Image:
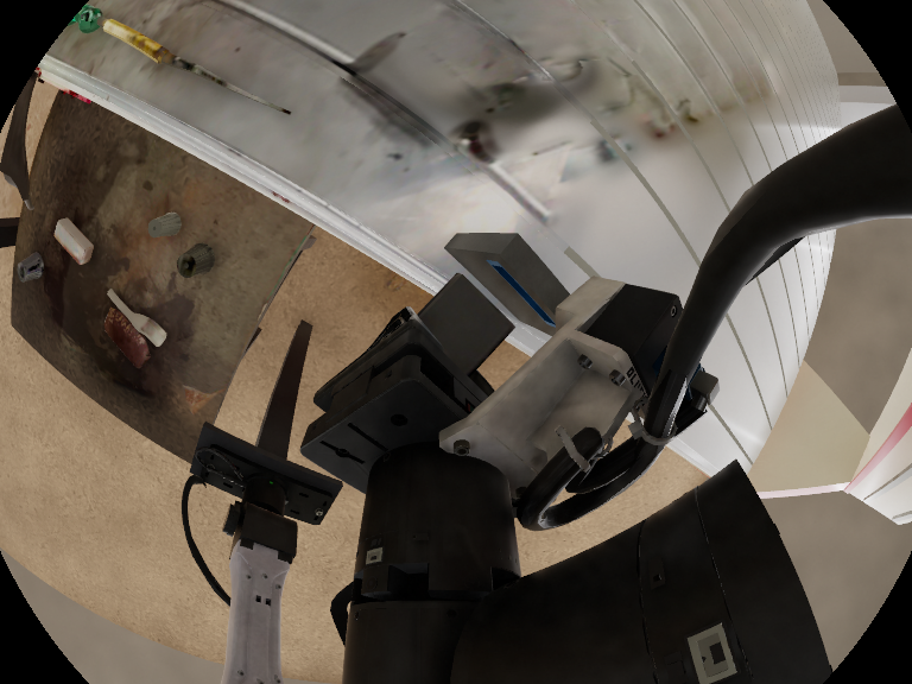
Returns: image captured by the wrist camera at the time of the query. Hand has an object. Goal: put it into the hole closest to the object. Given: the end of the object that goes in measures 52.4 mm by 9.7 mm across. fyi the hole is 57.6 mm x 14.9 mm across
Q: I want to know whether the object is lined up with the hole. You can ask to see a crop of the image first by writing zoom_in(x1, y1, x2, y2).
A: zoom_in(400, 200, 620, 420)
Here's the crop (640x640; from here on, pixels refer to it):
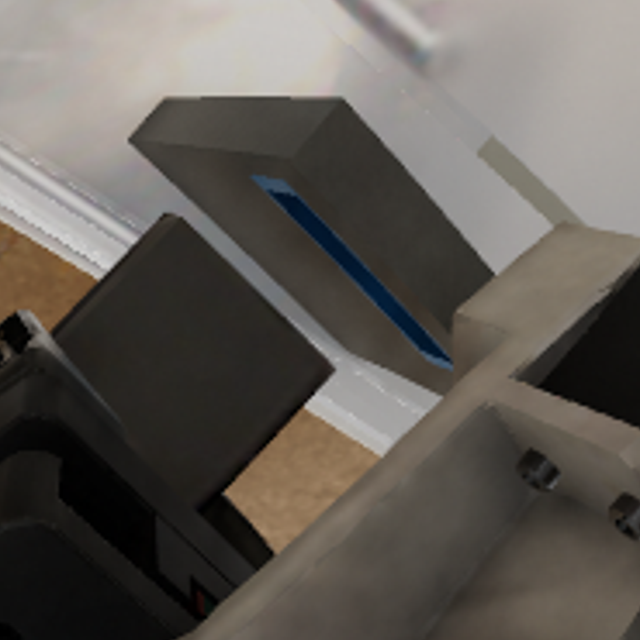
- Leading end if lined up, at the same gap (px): (314, 341)
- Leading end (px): (254, 292)
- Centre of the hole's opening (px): (364, 279)
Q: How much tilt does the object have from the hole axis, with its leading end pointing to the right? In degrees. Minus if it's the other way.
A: 1
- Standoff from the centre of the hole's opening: 17.8 mm
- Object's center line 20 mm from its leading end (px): (194, 361)
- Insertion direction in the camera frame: [0.64, -0.77, -0.01]
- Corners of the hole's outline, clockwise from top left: (264, 189), (296, 195), (456, 365), (420, 350)
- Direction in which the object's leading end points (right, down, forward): [0.65, -0.76, -0.01]
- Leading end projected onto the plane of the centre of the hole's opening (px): (306, 230)
